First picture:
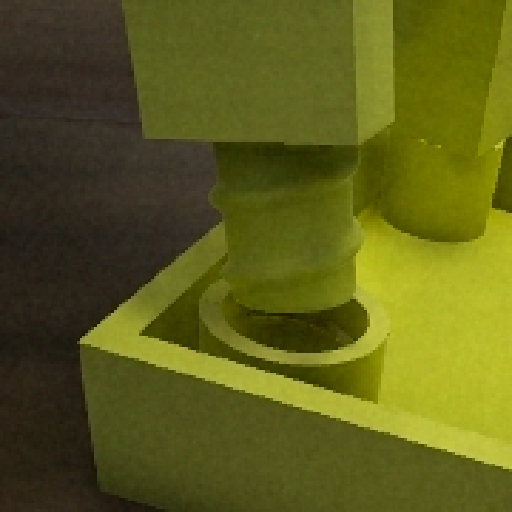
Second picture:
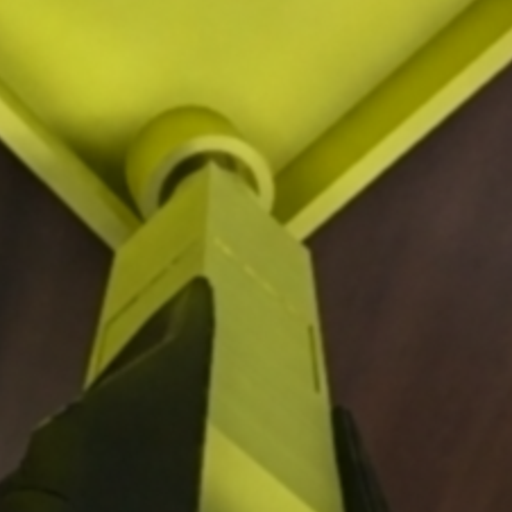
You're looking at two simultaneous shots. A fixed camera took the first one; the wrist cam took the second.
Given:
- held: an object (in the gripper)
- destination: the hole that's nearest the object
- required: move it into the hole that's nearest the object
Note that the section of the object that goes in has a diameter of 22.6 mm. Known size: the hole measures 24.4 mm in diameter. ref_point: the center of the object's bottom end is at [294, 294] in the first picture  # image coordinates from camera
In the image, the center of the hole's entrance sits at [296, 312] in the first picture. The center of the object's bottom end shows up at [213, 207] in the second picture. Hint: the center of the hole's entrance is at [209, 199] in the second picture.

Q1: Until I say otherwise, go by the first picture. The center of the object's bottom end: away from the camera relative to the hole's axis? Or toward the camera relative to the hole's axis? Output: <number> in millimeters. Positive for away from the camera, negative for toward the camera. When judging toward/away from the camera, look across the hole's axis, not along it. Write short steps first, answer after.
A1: The first picture: leading end at [294, 294], hole at [296, 312]
The second picture: leading end at [213, 207], hole at [209, 199]
Let g be the gap along the axis, d the offset away from the first picture's camera, and s the offset to the right in the first picture
s ≈ -0.5 mm
In the first picture it looks 2.9 mm out along the axis: 0.86 g + 0.5 d = 2.9
In the second picture it looks 2.2 mm out along the axis: 0.42 g - 0.8 d - 0.43 s = 2.2
Solving: g = 3.7 mm, d = -0.5 mm
Answer: -0.5
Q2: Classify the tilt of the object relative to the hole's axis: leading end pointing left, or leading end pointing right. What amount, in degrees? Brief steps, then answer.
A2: Leading end at [294, 294]
30 mm back along its center line: [277, 94]
If it were straight, that would be at [305, 105]
The difference has a component of 29.6 px left
At about 7.08 px/mm, that's 29.6 / 7.08 = 4.2 mm
Its back end leans asin(4.2 / 30) = 8° that way, so its leading end points right
Answer: Right, 8 deg
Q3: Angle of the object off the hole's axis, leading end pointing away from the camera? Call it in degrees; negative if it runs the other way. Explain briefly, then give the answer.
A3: If it were straight, the object would be seen about 61° from end-on
It's seen about 73° from end-on
Its back end leans 73 - 61 = 12° away from the camera, so its leading end points toward the camera
Answer: -12
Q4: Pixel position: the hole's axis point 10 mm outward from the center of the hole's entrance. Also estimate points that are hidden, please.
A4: [300, 258]
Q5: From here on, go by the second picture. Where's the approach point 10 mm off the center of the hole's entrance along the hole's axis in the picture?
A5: [218, 214]
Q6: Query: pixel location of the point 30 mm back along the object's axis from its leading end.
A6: [210, 260]
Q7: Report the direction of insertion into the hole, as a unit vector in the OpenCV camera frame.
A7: [-0.17, -0.43, 0.89]
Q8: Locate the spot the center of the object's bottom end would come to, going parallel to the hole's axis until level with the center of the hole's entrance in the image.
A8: [209, 202]
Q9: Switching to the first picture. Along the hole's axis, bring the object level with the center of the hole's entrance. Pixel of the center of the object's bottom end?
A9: [293, 313]
